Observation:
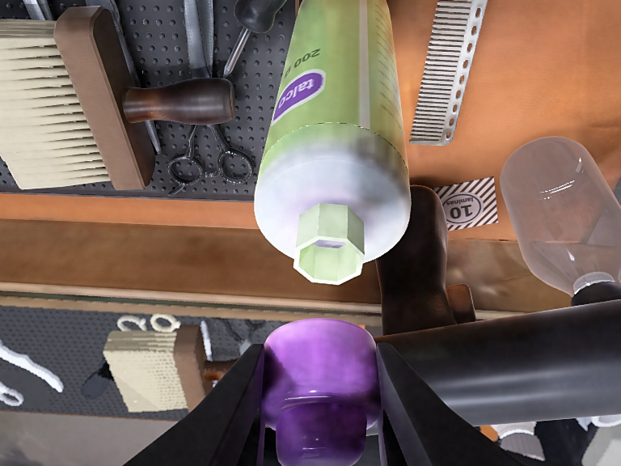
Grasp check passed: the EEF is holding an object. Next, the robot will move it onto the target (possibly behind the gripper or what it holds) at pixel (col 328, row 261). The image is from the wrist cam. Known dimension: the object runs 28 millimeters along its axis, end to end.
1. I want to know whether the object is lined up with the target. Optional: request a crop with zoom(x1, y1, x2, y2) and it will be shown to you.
zoom(160, 96, 530, 466)
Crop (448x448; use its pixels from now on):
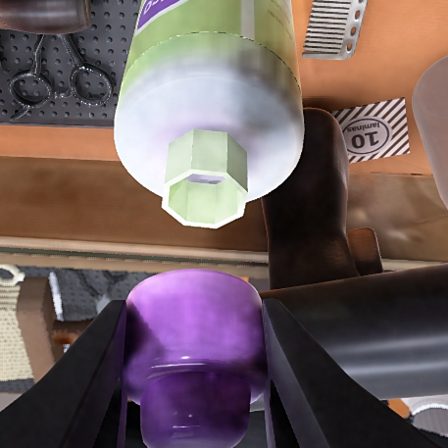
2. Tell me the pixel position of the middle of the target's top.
[204, 200]
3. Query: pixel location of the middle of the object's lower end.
[193, 302]
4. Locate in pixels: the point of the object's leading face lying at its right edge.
[261, 302]
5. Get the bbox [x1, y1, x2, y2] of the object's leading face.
[125, 265, 261, 334]
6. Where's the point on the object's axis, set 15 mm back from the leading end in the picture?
[195, 375]
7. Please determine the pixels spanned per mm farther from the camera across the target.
2.7
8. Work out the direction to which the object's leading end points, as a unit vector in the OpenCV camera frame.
[-0.01, -0.74, 0.67]
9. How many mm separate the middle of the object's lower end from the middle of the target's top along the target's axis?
34.4 mm
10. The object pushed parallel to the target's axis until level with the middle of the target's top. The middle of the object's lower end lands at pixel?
[201, 181]
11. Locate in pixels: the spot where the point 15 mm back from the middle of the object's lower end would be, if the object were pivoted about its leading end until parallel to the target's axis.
[188, 372]
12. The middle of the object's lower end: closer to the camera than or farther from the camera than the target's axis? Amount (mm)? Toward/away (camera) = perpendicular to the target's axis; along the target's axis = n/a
6.5 mm closer
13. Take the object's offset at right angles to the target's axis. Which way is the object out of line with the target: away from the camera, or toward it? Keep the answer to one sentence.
It is out of line toward the camera.
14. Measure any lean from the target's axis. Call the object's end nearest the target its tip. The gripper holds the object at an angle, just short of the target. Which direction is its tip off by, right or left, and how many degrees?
Left, 5 degrees
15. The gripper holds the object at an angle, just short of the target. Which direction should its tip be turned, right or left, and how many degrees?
Right, 5 degrees
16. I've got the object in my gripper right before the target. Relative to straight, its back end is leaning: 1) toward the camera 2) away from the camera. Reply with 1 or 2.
2
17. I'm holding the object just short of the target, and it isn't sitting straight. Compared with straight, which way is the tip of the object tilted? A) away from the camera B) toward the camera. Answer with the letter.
B
